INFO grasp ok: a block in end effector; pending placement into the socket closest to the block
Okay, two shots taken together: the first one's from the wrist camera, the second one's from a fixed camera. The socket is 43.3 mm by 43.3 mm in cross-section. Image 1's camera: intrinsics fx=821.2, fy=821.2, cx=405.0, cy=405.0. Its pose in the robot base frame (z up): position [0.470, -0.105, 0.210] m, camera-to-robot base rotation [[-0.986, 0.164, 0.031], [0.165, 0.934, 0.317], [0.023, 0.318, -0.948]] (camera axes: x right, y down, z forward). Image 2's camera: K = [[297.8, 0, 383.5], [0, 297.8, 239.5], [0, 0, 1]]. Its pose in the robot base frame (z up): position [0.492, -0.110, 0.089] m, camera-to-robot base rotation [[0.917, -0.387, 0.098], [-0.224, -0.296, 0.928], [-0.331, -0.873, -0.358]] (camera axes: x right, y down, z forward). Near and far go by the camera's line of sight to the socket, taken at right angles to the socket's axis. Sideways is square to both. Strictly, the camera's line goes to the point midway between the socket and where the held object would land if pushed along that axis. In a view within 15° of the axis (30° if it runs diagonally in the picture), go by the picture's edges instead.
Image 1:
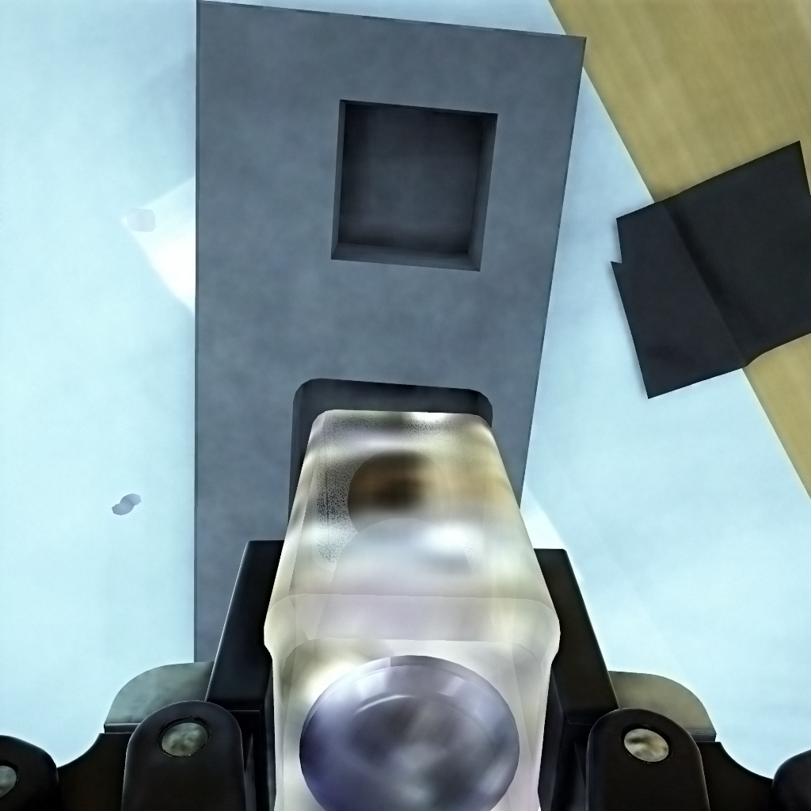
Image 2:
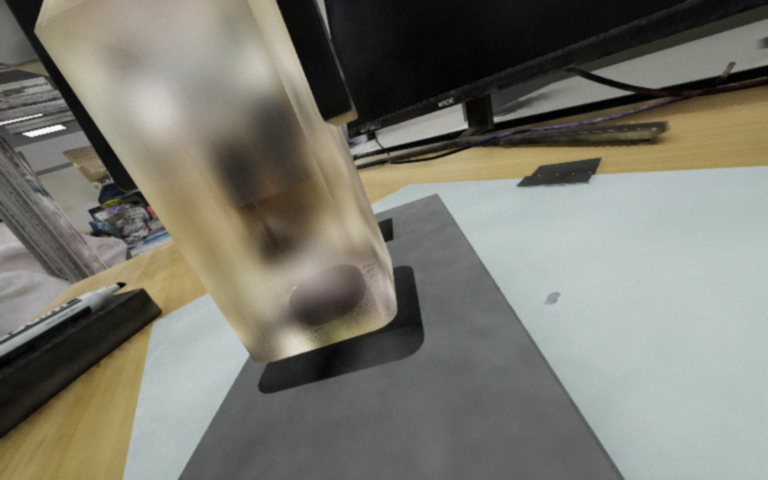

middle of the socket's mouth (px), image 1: (387,476)
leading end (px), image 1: (399,493)
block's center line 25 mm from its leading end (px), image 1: (401,548)
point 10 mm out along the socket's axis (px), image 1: (388,495)
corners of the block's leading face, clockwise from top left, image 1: (311,407), (492,413), (480,572), (310,568)
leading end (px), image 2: (333,303)
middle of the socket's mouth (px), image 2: (346,317)
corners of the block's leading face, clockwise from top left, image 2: (290,288), (391,255), (400,325), (249,371)
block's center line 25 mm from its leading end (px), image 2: (296,227)
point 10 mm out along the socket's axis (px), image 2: (333,289)
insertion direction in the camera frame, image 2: [0.33, 0.87, 0.36]
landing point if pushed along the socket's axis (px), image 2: (339,316)
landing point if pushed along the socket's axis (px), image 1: (398,483)
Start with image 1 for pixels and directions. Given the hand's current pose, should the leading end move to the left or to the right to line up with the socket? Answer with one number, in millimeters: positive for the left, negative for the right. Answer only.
2.4
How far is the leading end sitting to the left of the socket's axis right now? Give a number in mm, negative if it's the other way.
-2.4
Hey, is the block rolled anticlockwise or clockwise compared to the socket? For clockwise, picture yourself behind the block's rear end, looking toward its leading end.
anticlockwise
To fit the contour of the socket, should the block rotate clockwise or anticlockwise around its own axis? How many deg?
2° clockwise
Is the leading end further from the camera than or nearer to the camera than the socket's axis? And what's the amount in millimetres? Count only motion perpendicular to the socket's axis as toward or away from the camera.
1.8 mm further
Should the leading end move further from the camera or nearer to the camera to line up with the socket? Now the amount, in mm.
1.8 mm nearer
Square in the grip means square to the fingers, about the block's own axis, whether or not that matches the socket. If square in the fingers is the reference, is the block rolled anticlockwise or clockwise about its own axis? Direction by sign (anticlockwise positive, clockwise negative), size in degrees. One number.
-1
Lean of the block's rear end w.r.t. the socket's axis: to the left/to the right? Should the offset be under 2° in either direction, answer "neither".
neither
